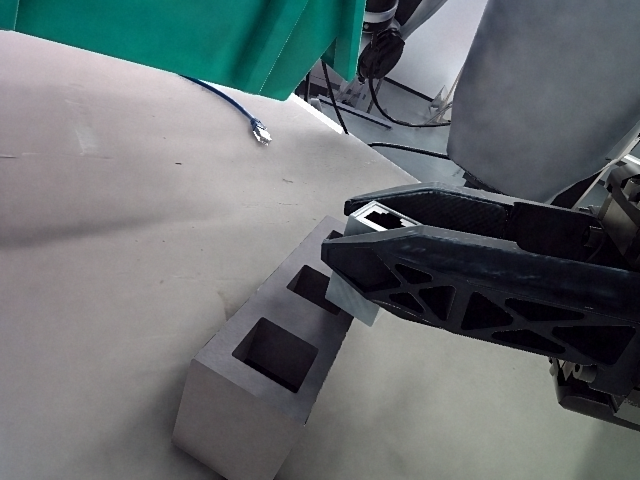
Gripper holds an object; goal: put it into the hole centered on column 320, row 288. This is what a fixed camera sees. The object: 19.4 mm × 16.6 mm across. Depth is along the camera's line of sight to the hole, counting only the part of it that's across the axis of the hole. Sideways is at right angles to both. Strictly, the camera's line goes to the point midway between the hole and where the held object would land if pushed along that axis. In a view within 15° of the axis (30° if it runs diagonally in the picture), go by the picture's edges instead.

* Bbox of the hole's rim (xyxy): [285, 263, 351, 316]
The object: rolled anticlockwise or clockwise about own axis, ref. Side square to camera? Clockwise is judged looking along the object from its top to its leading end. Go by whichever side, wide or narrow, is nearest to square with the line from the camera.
Clockwise
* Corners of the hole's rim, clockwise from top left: [304, 263], [351, 289], [337, 316], [285, 287]
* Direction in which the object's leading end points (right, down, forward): [-0.21, 0.81, 0.54]
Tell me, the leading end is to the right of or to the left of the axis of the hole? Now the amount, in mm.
14.5 mm right
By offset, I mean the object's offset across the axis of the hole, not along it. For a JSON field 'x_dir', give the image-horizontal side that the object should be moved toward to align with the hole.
left
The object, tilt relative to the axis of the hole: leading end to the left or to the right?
Right
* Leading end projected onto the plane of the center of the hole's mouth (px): [353, 309]
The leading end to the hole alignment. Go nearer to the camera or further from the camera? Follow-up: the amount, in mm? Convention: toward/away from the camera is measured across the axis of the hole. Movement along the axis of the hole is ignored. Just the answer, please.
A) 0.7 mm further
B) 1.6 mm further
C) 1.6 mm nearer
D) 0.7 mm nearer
B
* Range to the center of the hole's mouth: 13.9 cm
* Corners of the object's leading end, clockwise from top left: [323, 298], [347, 278], [391, 304], [370, 328]
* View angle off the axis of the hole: 51.8°
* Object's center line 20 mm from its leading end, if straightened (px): [381, 259]
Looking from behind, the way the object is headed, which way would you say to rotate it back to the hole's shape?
Counterclockwise.
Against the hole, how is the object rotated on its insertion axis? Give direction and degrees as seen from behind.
Clockwise 13.2°
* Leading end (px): [358, 301]
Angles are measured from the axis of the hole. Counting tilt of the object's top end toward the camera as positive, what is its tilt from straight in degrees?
2.9°
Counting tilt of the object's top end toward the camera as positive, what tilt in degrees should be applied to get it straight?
-2.9°
